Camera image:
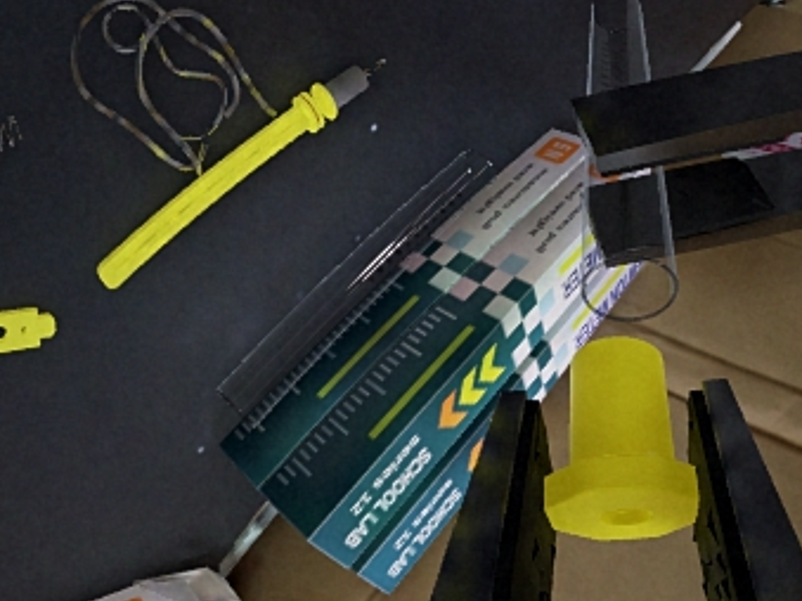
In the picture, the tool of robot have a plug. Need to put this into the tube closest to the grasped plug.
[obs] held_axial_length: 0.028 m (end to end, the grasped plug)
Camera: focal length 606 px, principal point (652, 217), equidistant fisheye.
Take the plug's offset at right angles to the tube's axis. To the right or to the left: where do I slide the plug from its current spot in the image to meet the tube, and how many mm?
To the right, 2.9 mm
